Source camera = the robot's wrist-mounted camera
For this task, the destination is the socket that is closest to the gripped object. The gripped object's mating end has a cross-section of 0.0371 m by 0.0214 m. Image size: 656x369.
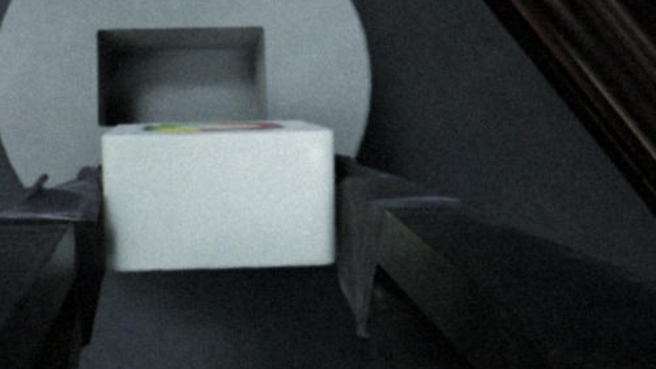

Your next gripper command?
Tilt the gripped object's back end 11° up in the image, pivoting on its bottom. Shift the gripped object 5.6 mm left and 23.6 mm up in the image. Then slide it straight in.
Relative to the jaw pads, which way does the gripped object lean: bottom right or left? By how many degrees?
0°
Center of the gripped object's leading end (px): (210, 173)
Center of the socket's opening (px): (181, 76)
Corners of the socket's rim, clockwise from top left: (97, 29), (264, 26), (267, 123), (98, 127)
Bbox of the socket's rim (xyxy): [97, 26, 267, 127]
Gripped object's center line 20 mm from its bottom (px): (216, 186)
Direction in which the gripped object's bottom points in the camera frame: [-0.01, -0.06, 1.00]
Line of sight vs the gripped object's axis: 7°
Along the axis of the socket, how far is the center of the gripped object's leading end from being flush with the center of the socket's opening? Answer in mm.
Unclear when looking along the axis: roughly 11 to 31 mm. A look from the side would help.
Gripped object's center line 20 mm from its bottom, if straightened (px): (215, 164)
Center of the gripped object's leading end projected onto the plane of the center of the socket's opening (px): (207, 180)
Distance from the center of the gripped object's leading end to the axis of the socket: 24.3 mm
